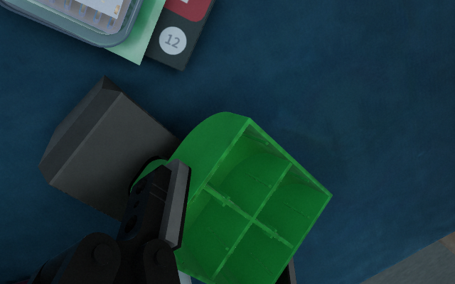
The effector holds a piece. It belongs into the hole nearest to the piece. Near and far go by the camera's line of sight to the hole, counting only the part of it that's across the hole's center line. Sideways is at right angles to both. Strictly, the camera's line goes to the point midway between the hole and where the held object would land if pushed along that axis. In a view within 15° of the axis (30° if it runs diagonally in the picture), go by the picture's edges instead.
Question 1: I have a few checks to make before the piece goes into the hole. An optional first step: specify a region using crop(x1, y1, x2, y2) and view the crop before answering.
crop(90, 24, 350, 284)
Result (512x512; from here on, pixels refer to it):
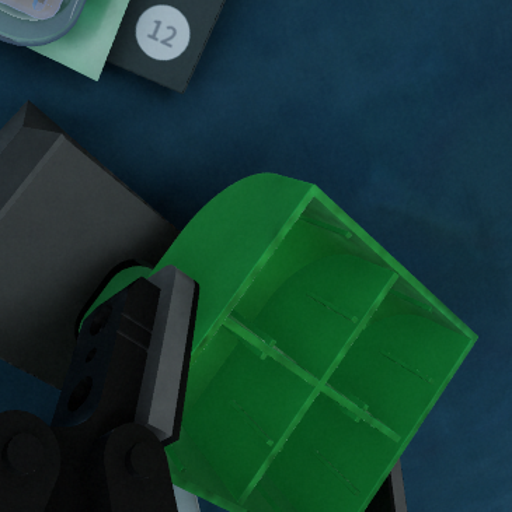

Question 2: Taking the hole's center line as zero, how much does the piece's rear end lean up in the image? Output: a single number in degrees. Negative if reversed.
-7

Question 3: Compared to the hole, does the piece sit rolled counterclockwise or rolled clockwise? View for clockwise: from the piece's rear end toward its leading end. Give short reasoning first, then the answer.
Across its leading end, its midline runs from (151, 388) to (209, 308)
Matched to the hole, that would run from (150, 388) to (210, 309)
So it's rolled about 2° counterclockwise
=> counterclockwise

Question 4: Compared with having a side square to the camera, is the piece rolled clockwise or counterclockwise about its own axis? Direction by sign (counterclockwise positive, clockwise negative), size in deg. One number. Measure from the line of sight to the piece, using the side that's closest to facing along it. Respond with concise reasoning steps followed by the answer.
Across its leading end, its midline runs from (151, 388) to (209, 308)
Square to the camera, that would run from (143, 383) to (216, 314)
So it's rolled about 13° counterclockwise
=> 13
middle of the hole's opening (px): (171, 342)
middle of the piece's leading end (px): (180, 348)
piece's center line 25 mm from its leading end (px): (214, 384)
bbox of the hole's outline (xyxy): [74, 258, 251, 416]
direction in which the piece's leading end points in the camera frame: [-0.46, -0.21, 0.86]
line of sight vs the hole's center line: 35°
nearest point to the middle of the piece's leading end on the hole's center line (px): (180, 348)
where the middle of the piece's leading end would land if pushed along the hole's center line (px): (171, 342)
